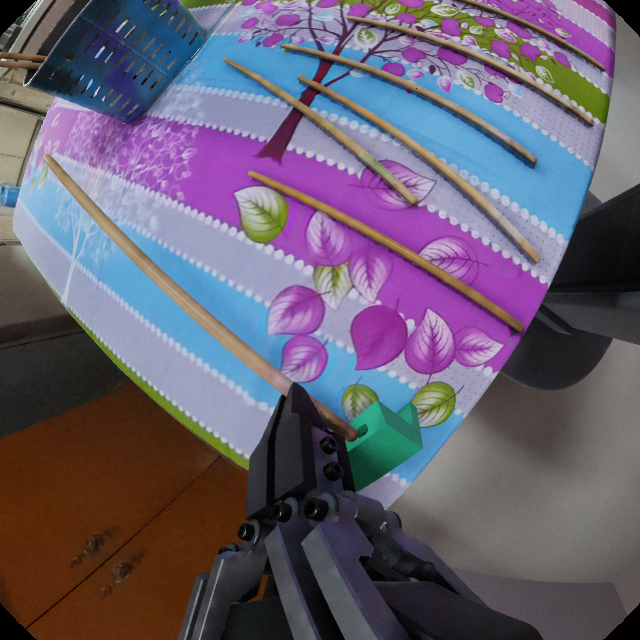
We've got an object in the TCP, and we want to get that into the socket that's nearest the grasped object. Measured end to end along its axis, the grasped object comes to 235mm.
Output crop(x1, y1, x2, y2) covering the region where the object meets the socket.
crop(300, 390, 420, 510)
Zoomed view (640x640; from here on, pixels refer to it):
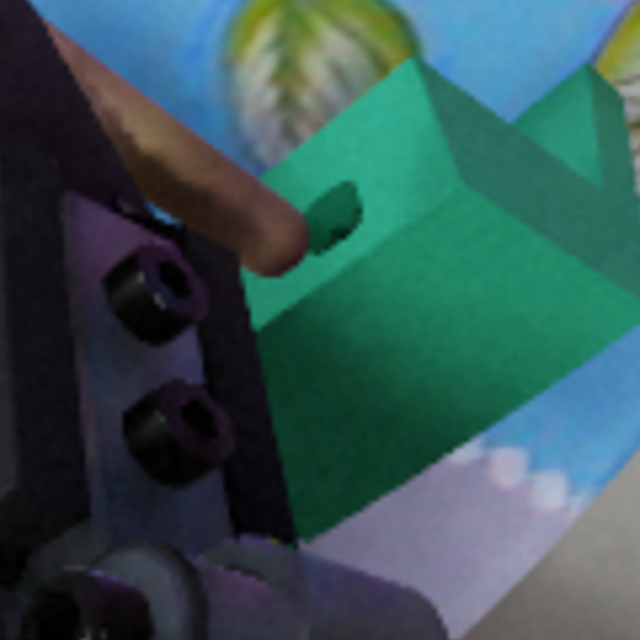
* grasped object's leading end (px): (296,256)
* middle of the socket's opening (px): (331,217)
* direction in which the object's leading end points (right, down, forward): [0.75, 0.64, 0.13]
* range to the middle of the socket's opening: 16.2 cm
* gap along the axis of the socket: 12.7 mm
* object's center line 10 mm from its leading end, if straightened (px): (218,209)
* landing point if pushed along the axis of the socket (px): (387,308)

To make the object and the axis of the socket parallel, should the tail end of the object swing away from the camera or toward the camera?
toward

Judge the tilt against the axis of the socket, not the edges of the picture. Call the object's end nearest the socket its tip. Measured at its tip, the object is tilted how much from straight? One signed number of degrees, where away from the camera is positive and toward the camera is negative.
-11°

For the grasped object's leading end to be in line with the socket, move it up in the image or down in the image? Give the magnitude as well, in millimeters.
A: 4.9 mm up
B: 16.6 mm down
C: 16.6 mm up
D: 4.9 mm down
A

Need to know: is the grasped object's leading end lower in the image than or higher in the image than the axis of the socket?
lower

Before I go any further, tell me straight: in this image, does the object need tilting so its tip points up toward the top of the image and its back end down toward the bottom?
Yes

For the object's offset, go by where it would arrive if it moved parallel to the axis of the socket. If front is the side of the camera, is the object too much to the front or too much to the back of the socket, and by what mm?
Too much to the front, 14.6 mm.

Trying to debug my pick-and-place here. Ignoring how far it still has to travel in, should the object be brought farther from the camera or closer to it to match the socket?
Farther
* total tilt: 12°
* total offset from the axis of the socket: 15.3 mm
